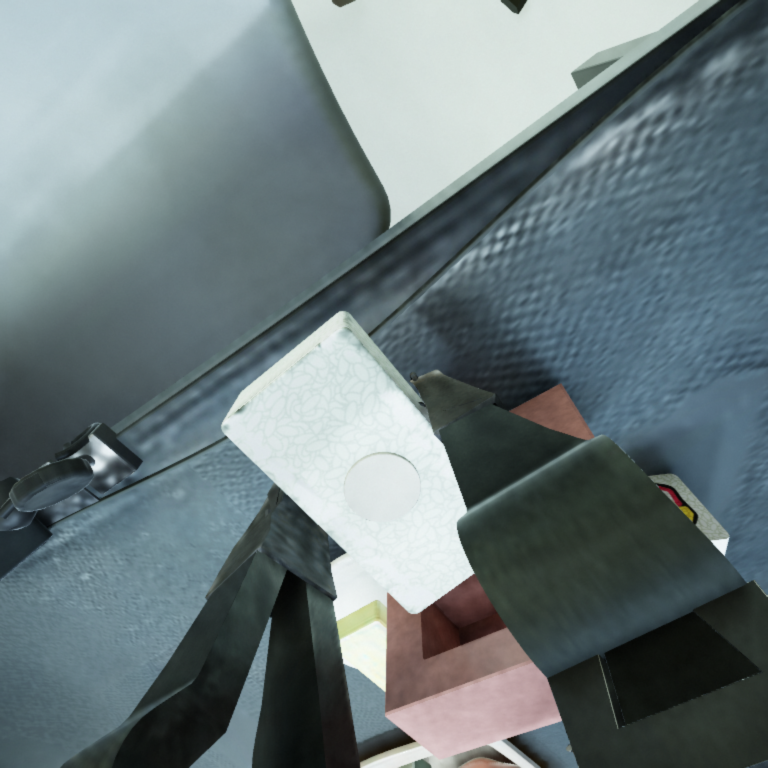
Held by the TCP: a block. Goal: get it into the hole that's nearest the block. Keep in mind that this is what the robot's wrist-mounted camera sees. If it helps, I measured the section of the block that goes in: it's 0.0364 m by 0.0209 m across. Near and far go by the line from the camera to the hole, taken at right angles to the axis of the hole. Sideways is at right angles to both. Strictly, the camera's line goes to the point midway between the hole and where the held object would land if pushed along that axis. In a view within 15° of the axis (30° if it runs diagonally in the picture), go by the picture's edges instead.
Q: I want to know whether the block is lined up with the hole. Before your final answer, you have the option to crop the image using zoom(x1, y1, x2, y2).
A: zoom(330, 310, 750, 730)
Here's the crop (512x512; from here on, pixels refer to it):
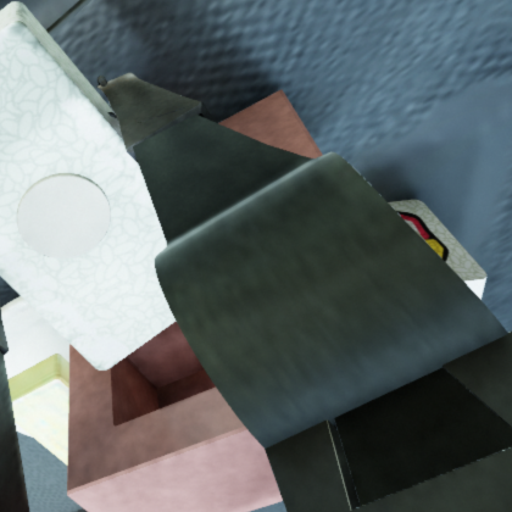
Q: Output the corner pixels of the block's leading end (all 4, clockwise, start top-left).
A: (90, 310), (207, 224), (238, 277), (102, 375)
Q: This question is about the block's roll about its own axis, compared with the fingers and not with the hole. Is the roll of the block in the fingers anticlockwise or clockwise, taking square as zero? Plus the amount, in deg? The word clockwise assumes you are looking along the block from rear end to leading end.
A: anticlockwise, 7 deg
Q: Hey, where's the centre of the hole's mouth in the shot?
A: (181, 351)
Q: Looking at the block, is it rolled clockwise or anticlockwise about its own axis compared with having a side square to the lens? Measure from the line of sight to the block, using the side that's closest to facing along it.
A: clockwise
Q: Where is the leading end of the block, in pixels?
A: (157, 295)
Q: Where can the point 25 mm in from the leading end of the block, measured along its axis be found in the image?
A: (88, 223)
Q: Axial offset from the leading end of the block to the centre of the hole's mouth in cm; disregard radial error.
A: 1.3 cm
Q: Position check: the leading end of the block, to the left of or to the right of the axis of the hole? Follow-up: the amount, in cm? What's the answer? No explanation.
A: right, 0.4 cm
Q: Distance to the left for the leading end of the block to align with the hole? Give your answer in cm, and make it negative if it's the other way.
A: +0.4
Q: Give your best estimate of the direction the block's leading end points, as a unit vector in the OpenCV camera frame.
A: [0.63, 0.72, 0.29]
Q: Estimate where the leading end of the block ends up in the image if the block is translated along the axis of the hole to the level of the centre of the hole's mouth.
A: (187, 329)
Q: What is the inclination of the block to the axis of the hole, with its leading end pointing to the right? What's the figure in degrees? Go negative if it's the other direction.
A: +2
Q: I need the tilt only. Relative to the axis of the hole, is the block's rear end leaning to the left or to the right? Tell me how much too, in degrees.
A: left, 2 deg
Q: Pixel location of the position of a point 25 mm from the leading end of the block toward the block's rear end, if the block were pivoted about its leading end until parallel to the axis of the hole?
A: (96, 225)
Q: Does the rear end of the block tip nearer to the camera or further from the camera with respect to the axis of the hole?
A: further
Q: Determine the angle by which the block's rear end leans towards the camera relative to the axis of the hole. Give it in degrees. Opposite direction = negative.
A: -6
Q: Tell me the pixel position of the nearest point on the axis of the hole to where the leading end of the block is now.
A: (150, 317)
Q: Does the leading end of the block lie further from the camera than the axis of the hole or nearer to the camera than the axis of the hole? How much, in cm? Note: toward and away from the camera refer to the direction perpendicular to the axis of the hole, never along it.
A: further, 0.3 cm
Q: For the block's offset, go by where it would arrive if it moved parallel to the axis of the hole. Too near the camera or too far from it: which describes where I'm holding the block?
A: Too far from it.
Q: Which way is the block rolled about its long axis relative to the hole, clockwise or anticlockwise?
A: anticlockwise
